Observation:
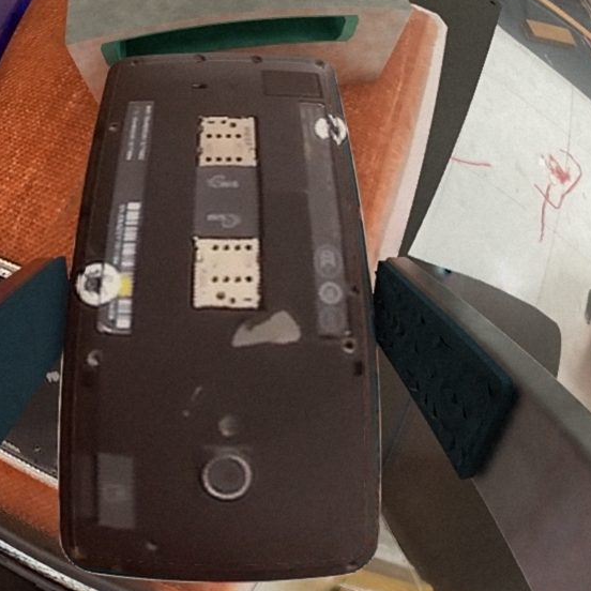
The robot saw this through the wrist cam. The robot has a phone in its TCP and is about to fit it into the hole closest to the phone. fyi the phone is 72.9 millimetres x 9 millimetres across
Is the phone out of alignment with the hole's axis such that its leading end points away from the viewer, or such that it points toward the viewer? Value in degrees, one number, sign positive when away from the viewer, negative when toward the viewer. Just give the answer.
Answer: 10
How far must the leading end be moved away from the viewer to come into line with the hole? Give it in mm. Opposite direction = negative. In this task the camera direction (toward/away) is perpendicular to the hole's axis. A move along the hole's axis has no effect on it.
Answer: -3.2
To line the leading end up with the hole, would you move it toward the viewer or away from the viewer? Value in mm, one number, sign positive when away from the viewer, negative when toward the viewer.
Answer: -3.2
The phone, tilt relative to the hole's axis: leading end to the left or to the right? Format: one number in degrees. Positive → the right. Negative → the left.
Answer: 7
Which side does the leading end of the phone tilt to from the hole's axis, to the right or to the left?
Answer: right
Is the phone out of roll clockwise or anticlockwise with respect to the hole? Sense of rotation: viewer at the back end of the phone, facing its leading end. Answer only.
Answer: clockwise
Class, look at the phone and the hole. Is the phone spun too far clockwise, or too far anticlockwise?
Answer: clockwise
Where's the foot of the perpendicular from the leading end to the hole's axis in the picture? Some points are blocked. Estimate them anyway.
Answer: [237, 51]
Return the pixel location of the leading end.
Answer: [220, 60]
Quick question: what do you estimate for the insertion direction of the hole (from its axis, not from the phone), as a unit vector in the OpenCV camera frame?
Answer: [-0.15, -0.98, 0.13]
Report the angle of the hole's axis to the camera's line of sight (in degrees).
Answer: 47
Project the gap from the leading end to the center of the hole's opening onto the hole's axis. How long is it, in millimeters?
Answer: 7.5 mm
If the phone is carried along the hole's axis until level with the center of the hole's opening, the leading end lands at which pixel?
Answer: [217, 44]
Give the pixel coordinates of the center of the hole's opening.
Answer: [233, 35]
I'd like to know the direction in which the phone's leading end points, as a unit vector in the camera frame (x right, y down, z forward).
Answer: [0.00, -0.96, 0.29]
